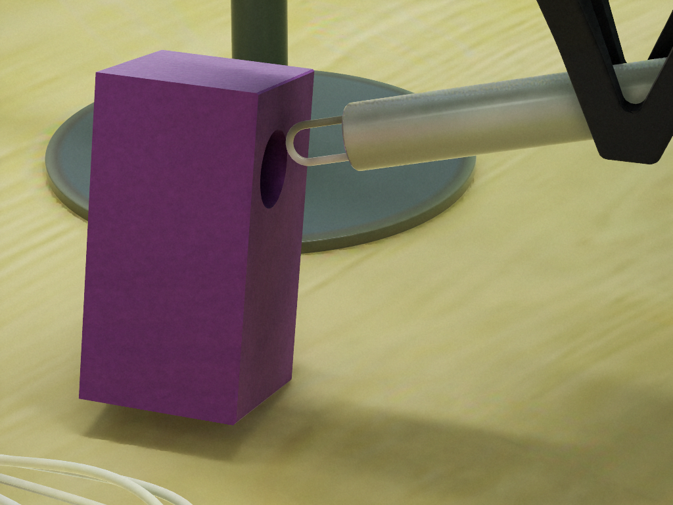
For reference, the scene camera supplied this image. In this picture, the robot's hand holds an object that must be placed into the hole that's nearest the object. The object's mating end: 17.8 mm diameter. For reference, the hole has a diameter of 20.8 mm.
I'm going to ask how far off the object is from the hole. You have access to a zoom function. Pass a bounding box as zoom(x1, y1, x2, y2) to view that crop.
zoom(220, 0, 500, 280)
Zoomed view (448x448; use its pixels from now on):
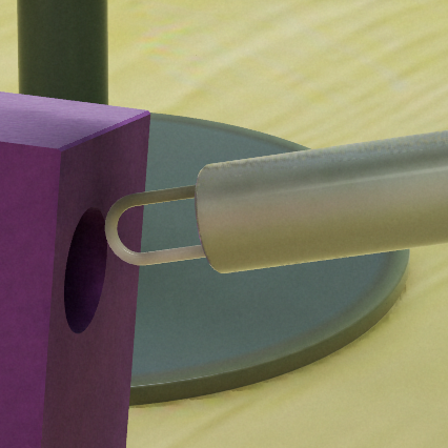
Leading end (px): [105, 234]
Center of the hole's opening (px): [85, 270]
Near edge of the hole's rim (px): [65, 267]
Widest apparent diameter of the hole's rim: 128 px
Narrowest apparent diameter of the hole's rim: 40 px
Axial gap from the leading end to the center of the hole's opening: 2 mm
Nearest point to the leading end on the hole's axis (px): [95, 271]
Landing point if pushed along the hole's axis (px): [96, 232]
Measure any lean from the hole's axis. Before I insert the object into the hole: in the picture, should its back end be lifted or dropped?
Dropped
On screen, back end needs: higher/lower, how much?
Lower, 15°
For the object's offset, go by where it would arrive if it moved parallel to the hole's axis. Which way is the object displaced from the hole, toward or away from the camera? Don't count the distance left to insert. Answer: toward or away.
away
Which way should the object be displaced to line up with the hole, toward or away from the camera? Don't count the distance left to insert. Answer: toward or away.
toward
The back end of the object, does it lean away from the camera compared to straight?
No
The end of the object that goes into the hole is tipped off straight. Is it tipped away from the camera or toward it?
away
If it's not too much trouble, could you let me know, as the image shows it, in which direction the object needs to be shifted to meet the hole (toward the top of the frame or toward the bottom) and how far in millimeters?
Toward the bottom of the frame, 6 mm
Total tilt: 15°
